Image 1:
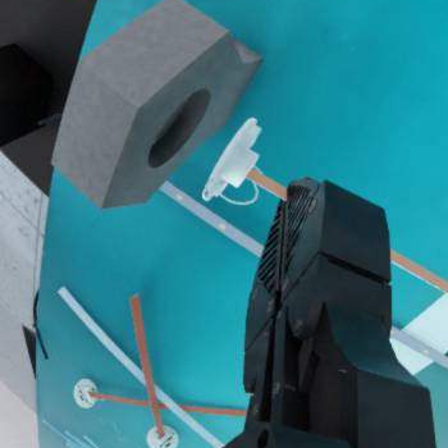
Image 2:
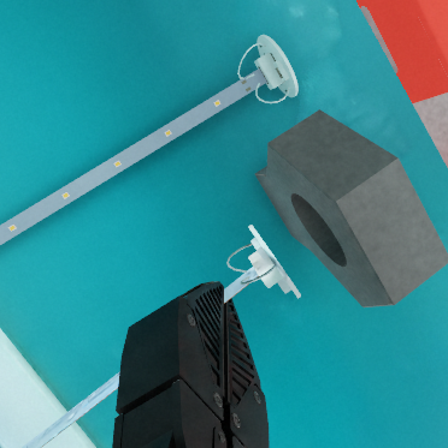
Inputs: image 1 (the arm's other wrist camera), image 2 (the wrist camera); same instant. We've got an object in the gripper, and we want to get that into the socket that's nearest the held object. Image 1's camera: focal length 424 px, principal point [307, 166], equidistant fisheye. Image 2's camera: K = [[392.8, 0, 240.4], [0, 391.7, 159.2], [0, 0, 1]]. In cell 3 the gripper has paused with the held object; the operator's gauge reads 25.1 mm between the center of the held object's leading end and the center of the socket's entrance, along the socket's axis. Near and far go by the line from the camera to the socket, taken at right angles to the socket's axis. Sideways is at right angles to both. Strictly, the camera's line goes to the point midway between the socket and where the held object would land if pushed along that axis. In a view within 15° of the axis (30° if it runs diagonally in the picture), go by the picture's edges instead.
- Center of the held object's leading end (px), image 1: [227, 157]
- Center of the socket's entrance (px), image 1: [180, 129]
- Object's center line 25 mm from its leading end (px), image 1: [275, 187]
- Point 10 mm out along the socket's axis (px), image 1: [197, 142]
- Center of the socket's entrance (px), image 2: [317, 229]
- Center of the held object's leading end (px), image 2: [275, 259]
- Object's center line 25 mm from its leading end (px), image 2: [234, 288]
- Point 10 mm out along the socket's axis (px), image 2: [301, 241]
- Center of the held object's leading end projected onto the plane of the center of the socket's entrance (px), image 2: [316, 230]
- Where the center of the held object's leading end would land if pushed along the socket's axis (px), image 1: [184, 125]
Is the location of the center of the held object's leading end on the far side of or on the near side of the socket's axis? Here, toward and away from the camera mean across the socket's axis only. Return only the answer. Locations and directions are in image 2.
Far side
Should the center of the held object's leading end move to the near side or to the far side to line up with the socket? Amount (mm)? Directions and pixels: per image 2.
2.9 mm to the near side
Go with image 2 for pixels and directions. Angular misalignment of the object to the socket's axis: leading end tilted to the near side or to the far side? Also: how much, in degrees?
6 deg to the near side
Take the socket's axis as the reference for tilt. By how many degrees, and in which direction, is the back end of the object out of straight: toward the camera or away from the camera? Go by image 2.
6°, away from the camera
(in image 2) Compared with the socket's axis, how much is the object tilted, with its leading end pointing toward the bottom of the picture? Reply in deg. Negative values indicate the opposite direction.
-1
